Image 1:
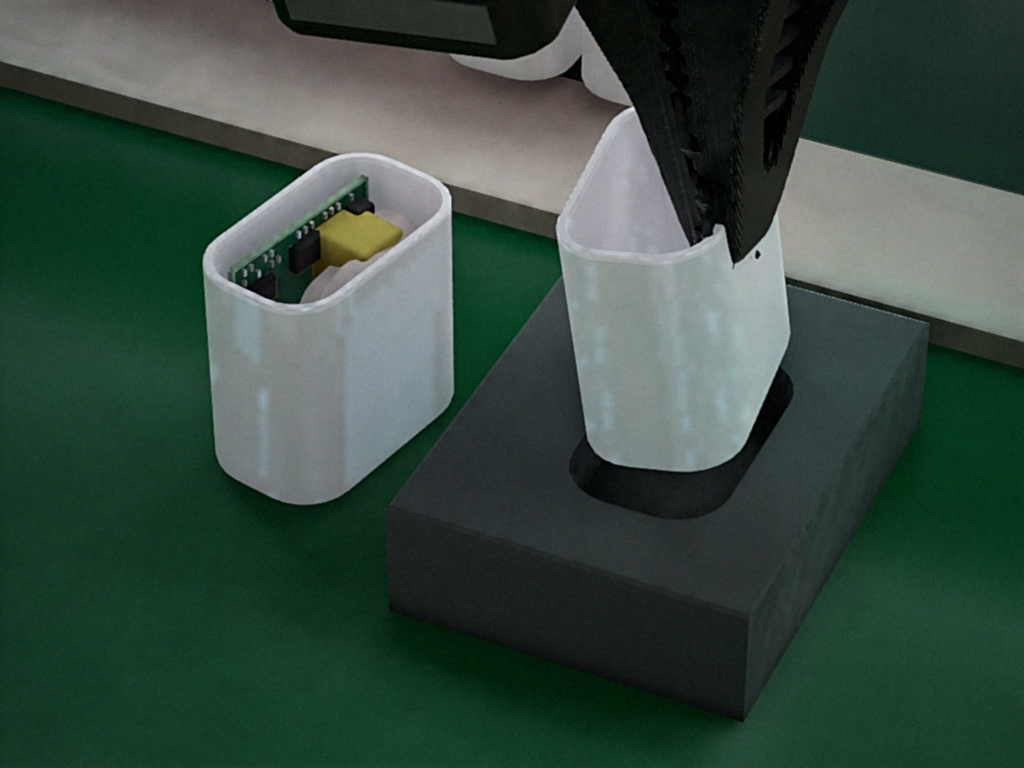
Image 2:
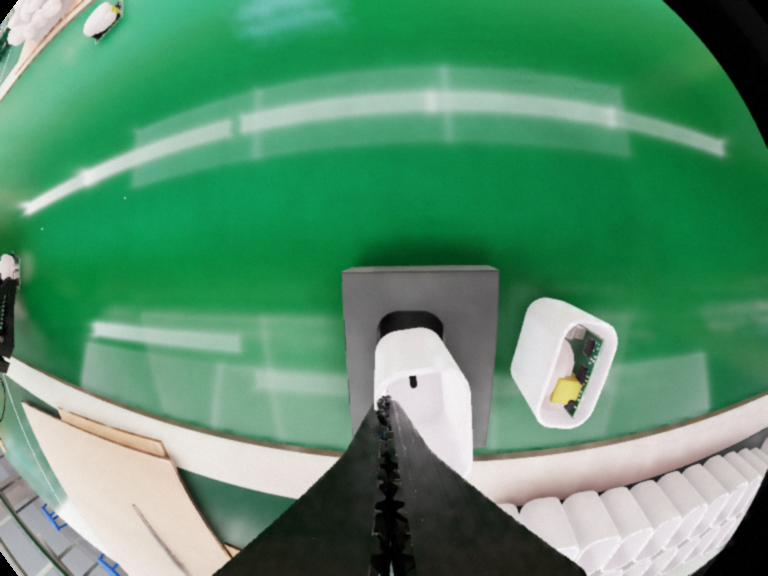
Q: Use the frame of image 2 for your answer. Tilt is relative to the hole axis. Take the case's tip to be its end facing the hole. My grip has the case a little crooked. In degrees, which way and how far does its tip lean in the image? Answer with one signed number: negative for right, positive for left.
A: 8°
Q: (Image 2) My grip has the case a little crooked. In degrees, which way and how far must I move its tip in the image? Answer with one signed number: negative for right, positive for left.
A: -8°
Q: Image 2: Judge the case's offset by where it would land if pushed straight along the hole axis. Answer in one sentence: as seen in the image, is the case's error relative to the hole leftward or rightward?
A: Its error is rightward.
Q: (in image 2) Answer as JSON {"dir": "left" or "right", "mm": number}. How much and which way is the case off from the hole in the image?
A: {"dir": "right", "mm": 1.7}
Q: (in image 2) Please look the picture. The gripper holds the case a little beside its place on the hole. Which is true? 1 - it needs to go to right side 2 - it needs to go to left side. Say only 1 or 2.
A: 2
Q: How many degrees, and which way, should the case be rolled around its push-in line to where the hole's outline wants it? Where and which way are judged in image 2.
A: 7° clockwise.
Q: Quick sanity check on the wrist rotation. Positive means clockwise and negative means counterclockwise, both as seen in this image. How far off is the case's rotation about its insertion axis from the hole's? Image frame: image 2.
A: -7°
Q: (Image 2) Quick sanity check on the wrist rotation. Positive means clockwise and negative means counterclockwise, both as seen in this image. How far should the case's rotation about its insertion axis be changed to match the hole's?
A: 7°
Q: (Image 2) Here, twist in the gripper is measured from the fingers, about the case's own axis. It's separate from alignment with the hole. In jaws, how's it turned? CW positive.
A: -7°
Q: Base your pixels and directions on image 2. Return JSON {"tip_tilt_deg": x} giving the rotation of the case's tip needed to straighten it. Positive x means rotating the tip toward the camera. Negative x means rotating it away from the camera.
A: {"tip_tilt_deg": 2}
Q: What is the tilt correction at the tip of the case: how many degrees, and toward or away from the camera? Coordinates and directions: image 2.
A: 2° toward the camera
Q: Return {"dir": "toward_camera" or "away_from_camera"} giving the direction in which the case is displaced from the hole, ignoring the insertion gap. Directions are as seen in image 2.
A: {"dir": "away_from_camera"}
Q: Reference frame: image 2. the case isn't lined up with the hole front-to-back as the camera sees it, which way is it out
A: back, away from the camera
